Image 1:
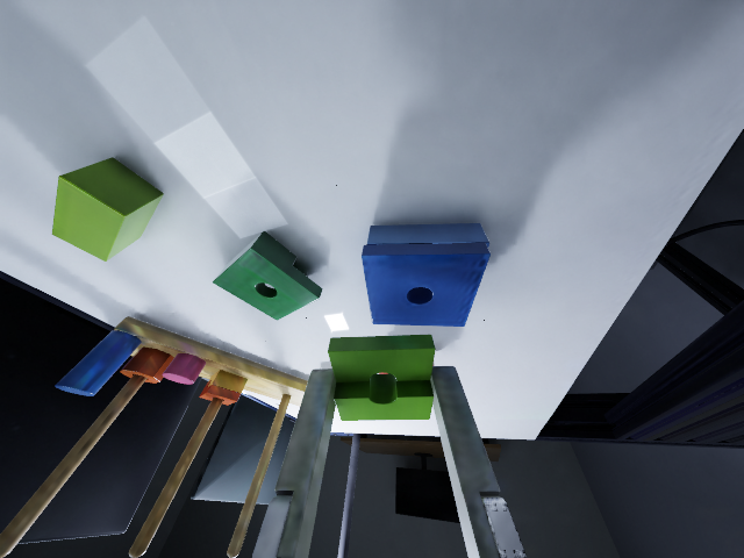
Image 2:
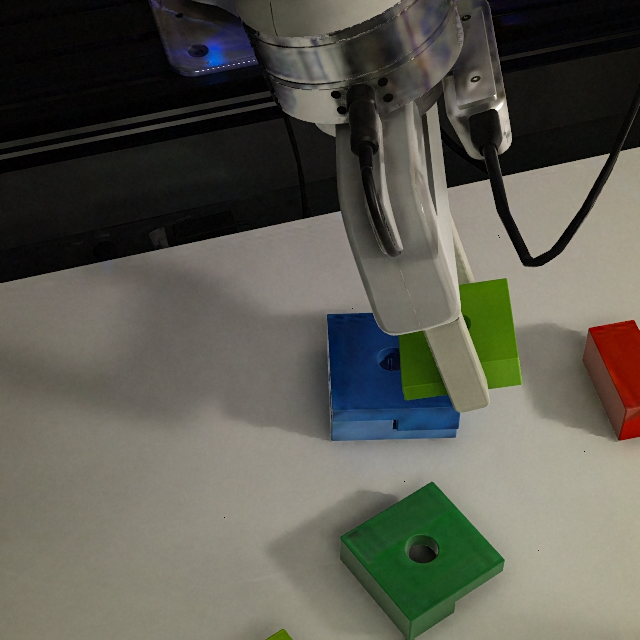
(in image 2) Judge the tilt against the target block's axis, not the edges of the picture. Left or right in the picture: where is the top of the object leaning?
Left

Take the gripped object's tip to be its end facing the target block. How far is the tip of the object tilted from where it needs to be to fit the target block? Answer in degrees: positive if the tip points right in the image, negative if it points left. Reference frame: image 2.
+11°

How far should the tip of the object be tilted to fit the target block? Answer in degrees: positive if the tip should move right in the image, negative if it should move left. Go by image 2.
-11°

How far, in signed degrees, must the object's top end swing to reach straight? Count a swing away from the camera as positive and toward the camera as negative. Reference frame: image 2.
-4°

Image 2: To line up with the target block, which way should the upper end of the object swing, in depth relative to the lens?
Toward the lens

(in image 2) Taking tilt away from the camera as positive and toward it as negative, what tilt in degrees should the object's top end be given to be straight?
-4°

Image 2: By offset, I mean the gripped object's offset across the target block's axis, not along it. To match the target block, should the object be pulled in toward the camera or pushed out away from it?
Pushed out

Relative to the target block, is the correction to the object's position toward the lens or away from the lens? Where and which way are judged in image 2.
Away from the lens

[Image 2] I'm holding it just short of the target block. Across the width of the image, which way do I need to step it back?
To the left.

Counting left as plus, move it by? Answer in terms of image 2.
35.1 mm

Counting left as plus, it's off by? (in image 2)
-35.1 mm
